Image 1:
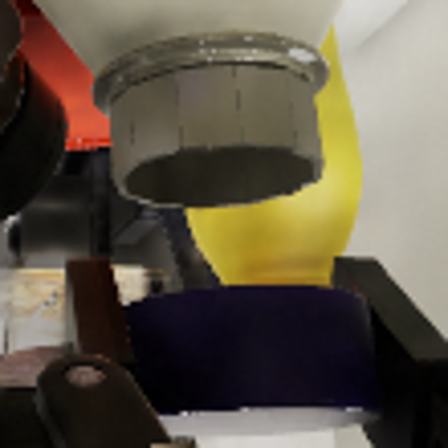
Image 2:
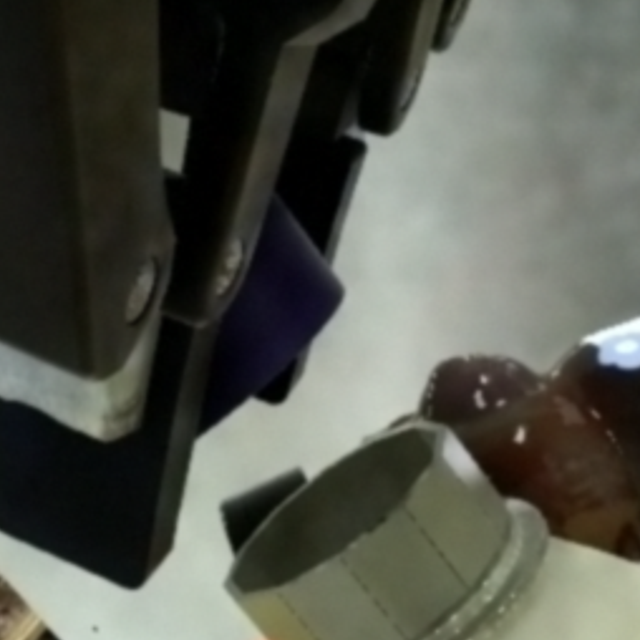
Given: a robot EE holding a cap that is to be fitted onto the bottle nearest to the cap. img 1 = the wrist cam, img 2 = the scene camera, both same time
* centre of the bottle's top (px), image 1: (217, 179)
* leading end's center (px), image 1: (233, 311)
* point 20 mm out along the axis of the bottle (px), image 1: (230, 301)
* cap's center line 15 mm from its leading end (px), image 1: (243, 411)
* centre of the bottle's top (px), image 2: (330, 508)
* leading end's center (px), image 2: (214, 391)
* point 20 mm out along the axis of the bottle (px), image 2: (233, 388)
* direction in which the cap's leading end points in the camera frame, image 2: [0.62, 0.76, 0.21]
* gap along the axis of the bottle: 21 mm
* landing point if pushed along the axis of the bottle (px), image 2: (317, 516)
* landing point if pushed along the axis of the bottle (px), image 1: (220, 183)

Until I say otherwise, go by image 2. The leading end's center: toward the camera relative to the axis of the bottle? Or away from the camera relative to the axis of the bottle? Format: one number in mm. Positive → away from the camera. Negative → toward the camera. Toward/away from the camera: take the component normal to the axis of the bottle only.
0

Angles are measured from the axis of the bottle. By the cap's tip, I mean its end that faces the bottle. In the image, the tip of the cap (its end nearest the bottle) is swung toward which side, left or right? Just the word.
left

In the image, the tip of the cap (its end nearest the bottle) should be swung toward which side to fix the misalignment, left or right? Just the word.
right

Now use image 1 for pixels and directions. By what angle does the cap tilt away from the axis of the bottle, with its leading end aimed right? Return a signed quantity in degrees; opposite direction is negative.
0
